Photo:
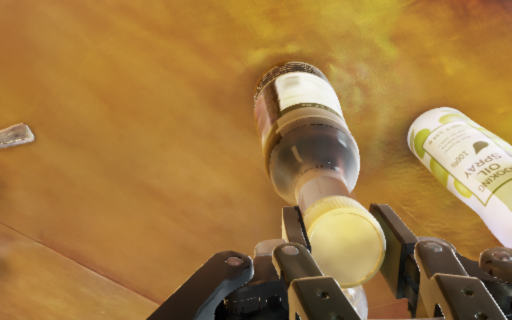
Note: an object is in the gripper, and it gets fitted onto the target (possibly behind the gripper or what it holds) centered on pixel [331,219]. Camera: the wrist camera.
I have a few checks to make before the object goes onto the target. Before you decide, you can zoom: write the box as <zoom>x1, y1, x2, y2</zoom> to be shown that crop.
<zoom>260, 170, 390, 300</zoom>
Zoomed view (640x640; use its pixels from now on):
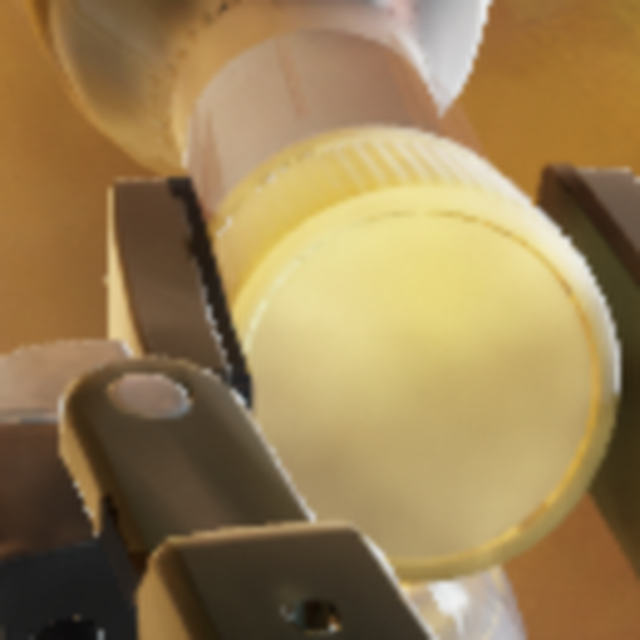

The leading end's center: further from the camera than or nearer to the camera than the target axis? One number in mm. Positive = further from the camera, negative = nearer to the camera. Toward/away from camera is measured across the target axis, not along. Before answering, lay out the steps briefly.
Leading end at (369, 314), target at (351, 241)
Gap along the axis ≈ 7.0 mm
Pushed straight on, it lands at (354, 268)
Its miss has a component of 26.7 px further from the camera
Scale that way ≈ 9.16 px/mm
Offset = 26.7 / 9.16 = 2.9 mm
Answer: 2.9

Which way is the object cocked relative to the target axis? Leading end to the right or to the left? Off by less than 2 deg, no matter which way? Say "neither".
left

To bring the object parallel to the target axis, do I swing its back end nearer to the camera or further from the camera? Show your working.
If it were straight, the object would be seen about 37° from end-on
It's seen about 20° from end-on
Its back end leans 37 - 20 = 17° nearer to the camera, so its leading end points further from the camera
Answer: further
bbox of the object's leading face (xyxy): [183, 126, 556, 497]
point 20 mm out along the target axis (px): (397, 380)
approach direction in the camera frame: [-0.01, -0.42, 0.91]
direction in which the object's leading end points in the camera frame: [0.02, -0.11, 0.99]
